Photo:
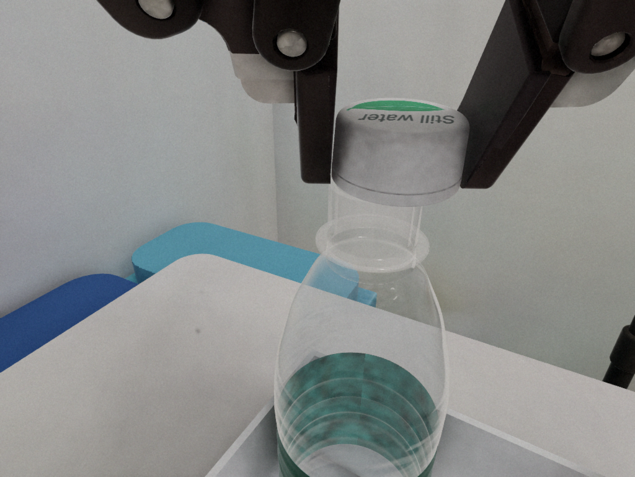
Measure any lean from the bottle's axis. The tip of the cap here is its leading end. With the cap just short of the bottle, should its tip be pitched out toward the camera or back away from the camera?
Out toward the camera

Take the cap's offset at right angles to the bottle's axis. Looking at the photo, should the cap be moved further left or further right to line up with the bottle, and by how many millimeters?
Further left, 4.5 mm

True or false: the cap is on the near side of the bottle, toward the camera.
True
